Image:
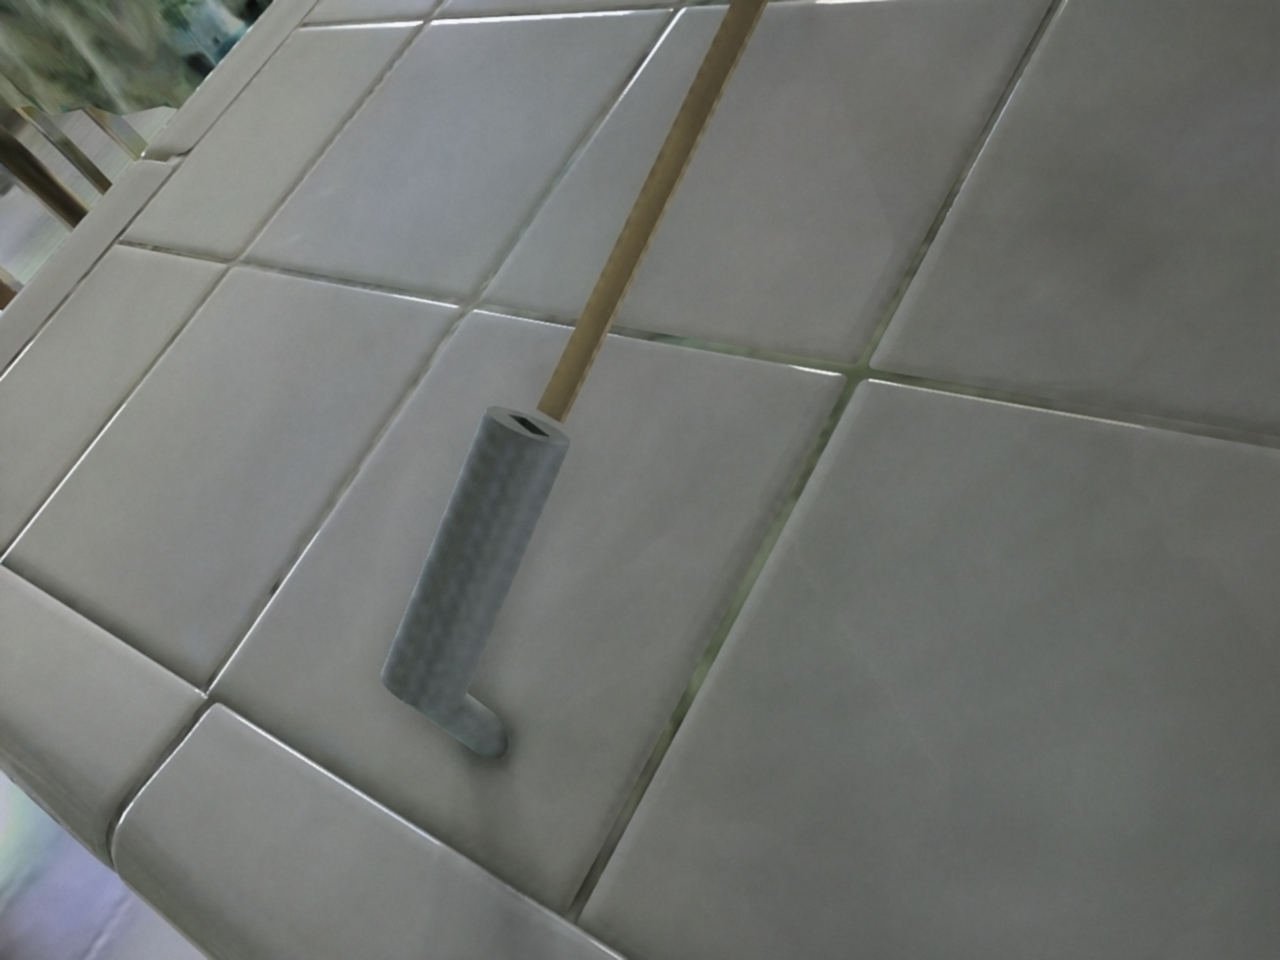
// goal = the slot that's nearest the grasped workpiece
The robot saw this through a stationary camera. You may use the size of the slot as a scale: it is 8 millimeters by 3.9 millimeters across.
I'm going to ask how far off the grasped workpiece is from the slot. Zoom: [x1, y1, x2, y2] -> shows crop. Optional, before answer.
[420, 210, 700, 490]
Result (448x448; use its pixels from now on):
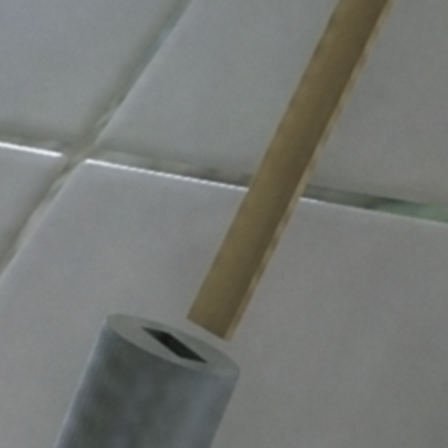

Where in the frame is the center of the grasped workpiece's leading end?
[207, 330]

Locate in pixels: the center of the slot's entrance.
[173, 344]

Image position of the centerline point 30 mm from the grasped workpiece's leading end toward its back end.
[339, 56]

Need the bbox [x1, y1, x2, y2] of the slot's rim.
[138, 326, 209, 363]

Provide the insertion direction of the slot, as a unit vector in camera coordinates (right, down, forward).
[-0.39, 0.89, 0.23]

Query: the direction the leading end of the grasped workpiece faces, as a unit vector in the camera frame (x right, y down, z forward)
[-0.44, 0.89, 0.12]

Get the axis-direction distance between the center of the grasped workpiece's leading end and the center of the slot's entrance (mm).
3 mm

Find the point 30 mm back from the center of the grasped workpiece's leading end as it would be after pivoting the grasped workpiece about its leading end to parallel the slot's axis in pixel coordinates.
[323, 48]

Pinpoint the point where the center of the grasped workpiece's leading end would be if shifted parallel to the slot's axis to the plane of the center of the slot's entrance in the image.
[195, 359]

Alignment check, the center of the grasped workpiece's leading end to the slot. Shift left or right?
Left

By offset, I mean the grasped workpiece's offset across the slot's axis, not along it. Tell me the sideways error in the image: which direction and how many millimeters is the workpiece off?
Right, 3 mm

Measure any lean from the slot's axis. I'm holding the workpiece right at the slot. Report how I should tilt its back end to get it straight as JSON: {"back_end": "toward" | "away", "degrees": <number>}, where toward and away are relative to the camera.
{"back_end": "toward", "degrees": 6.2}

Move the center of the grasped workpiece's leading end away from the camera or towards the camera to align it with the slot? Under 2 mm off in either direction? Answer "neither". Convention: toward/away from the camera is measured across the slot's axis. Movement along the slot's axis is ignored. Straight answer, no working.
Away

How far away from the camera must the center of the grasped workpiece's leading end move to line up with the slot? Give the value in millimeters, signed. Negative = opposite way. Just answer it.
3

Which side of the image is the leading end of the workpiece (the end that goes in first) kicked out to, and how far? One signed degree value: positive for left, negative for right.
3.5°

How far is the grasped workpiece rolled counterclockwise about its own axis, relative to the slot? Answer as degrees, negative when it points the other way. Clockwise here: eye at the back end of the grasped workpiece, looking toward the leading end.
13.8

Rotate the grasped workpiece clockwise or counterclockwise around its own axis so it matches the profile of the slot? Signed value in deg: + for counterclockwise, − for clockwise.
-13.8
